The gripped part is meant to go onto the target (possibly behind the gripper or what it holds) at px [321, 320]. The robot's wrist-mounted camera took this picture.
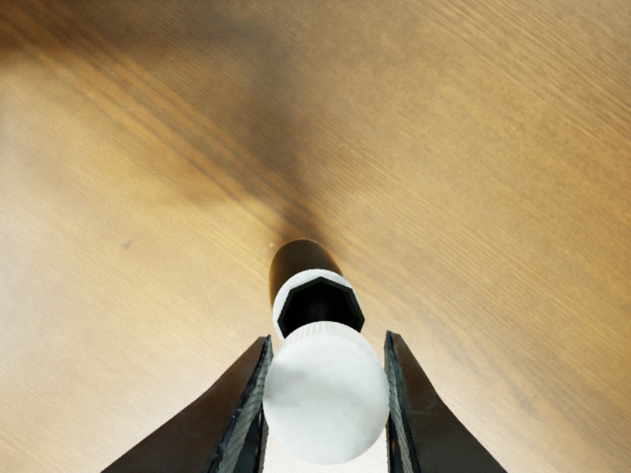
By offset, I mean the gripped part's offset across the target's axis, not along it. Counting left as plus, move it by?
1 mm
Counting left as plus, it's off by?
-1 mm
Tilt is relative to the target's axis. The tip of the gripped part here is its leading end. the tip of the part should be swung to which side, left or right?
left
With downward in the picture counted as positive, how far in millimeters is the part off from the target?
+15 mm
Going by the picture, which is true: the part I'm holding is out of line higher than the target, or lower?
lower
